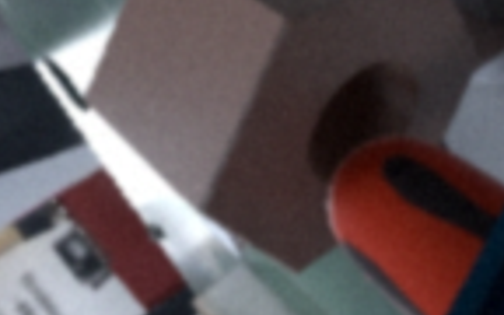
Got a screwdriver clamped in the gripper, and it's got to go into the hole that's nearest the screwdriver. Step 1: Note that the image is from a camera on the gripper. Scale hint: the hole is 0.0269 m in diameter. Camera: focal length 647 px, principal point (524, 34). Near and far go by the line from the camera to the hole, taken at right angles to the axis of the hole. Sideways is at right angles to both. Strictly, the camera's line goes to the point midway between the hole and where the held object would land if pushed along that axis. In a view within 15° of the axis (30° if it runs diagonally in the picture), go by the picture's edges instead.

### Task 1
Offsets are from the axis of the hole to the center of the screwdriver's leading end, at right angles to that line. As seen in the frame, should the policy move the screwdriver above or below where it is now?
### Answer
Above
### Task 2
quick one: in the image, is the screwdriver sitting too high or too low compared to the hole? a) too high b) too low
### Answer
b
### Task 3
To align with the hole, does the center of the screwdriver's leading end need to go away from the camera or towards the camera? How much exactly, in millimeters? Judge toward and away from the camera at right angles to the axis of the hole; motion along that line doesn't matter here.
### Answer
away, 0.4 mm
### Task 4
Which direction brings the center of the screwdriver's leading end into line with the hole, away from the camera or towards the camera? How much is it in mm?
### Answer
away, 0.4 mm
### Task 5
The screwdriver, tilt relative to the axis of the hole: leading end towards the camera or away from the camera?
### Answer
towards
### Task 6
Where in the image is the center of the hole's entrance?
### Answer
(367, 123)
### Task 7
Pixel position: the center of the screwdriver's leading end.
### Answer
(353, 169)
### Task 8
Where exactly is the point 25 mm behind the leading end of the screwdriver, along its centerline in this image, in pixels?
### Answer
(457, 246)
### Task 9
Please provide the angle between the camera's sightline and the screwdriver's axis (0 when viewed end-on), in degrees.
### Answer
60°
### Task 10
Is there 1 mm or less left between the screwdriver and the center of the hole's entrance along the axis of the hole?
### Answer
no
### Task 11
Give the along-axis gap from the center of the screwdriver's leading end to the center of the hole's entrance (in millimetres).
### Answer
4.2 mm
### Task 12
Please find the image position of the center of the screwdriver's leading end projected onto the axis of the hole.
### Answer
(382, 133)
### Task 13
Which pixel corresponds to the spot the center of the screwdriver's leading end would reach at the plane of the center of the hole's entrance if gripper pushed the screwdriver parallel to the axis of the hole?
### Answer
(338, 158)
